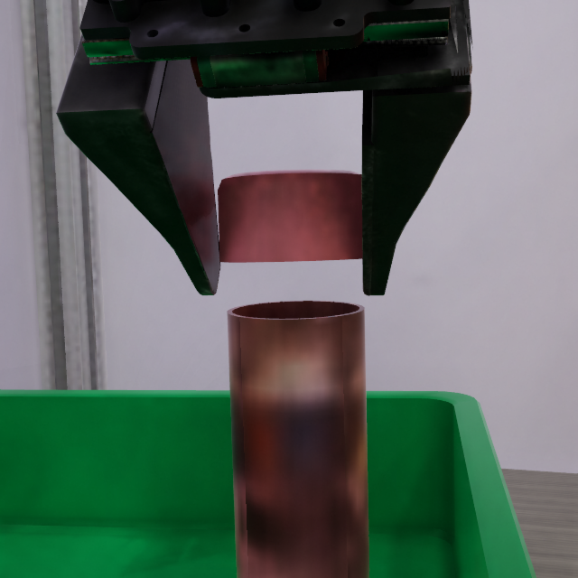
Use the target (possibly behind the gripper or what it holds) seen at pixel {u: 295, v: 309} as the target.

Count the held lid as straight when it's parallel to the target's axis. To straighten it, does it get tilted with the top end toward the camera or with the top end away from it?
Top toward
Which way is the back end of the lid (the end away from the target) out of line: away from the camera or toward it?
Away from the camera
